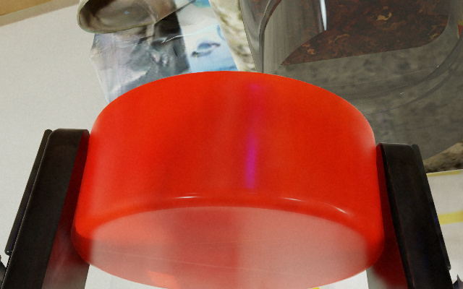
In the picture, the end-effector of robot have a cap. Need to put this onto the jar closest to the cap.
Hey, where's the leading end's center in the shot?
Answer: (231, 153)

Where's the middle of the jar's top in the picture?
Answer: (377, 106)

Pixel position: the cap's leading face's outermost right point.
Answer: (374, 145)

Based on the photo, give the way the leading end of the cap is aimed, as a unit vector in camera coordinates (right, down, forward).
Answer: [0.03, -0.87, 0.49]

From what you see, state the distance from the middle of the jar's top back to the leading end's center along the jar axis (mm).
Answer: 14 mm

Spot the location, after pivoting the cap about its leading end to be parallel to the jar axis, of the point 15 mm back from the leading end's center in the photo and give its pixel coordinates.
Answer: (230, 218)

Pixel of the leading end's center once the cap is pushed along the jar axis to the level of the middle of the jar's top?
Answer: (233, 104)

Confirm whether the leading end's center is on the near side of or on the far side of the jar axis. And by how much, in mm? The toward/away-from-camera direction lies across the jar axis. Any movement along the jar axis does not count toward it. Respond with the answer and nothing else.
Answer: Near side, 6 mm

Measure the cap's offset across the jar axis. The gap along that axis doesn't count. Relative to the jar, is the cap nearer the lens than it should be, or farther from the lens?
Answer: Nearer

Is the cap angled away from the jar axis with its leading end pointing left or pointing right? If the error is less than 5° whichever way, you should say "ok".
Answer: ok

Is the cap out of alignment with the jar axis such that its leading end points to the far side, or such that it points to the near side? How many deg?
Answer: Near side, 9°

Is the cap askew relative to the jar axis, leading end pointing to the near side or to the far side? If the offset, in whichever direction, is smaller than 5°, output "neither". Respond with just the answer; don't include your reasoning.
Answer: Near side

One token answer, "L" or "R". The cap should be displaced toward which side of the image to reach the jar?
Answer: R

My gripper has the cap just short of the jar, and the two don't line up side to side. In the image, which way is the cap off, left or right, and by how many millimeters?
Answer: Left, 31 mm
